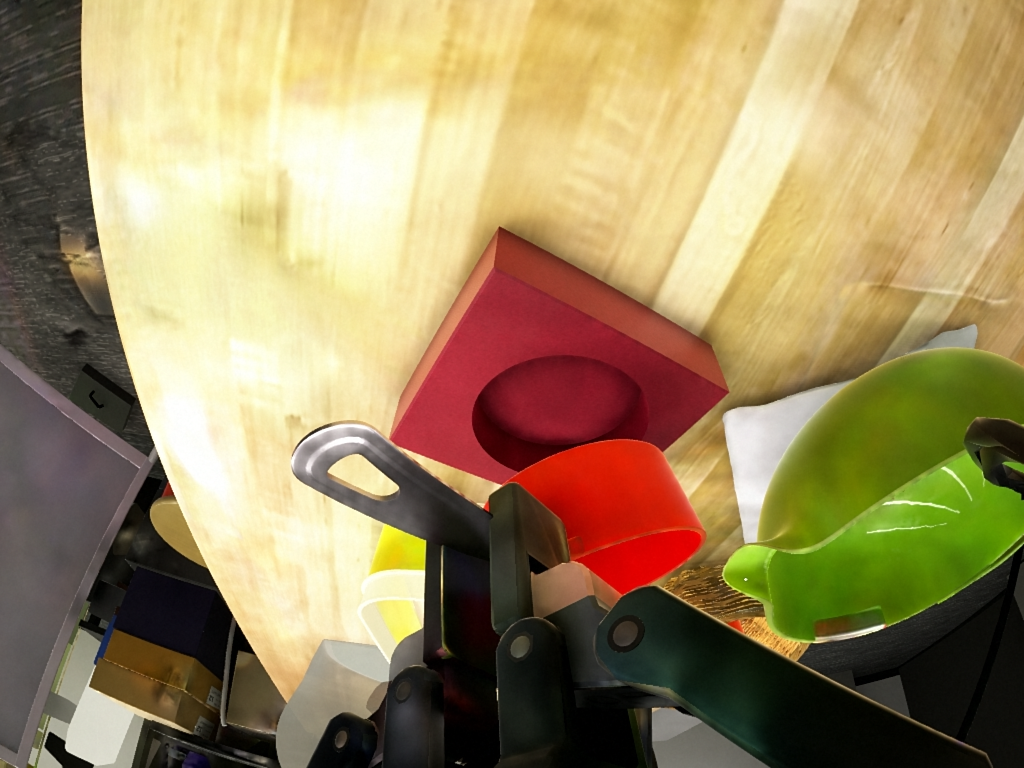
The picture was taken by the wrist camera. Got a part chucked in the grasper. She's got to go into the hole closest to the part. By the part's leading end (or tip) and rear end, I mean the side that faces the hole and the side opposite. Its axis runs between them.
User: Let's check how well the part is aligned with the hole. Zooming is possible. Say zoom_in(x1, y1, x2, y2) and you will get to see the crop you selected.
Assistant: zoom_in(360, 240, 770, 650)
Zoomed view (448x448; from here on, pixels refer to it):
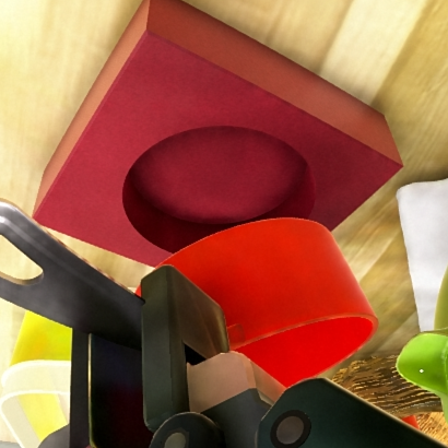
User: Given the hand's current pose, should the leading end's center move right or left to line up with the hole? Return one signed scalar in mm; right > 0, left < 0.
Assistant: -4
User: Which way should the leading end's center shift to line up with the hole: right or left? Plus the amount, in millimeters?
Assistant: 4 mm left
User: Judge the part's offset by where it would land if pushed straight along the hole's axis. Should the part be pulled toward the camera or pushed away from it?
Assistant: pushed
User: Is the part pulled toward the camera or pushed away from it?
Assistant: pulled
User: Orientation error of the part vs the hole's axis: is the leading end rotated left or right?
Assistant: Left
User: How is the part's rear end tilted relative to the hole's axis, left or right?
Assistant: Right
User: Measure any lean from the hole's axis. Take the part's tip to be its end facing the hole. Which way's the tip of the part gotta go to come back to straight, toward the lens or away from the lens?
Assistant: Away
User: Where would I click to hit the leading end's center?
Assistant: (233, 278)
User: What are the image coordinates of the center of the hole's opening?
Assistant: (219, 201)
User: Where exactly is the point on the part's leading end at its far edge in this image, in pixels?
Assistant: (230, 317)
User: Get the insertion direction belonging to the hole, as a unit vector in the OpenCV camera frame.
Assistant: [0.04, -0.67, 0.74]
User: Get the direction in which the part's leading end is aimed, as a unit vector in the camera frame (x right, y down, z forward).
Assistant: [-0.26, -0.75, 0.61]
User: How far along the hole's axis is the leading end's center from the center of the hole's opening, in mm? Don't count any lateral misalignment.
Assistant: 36 mm
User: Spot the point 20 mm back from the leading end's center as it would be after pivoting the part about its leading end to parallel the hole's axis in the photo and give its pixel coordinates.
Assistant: (236, 329)
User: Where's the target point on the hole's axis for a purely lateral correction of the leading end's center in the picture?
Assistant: (222, 280)
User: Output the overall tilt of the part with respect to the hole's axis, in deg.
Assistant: 19
